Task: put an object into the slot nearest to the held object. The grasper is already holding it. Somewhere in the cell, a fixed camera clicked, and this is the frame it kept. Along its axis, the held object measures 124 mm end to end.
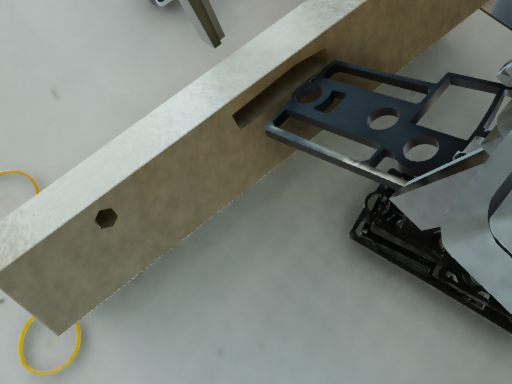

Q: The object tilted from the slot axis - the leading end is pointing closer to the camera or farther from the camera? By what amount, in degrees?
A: Closer, 12°
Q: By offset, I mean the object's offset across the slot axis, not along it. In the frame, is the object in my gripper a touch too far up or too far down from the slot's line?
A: down
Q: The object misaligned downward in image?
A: Yes
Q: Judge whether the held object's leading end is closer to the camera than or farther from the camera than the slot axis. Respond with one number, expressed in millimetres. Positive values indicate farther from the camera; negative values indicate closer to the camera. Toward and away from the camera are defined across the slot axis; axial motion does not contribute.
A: 4.2
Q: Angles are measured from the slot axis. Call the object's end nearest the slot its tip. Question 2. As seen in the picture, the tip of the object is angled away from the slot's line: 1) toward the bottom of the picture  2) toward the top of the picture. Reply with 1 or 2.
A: 1
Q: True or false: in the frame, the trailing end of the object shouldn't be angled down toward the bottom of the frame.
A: False
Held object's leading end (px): (295, 94)
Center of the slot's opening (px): (282, 86)
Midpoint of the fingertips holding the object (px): (468, 141)
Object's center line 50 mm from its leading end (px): (419, 135)
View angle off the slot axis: 35°
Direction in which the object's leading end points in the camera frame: [-0.66, -0.35, 0.66]
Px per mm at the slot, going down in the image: 2.9
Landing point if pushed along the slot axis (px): (290, 92)
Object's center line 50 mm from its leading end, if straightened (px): (393, 140)
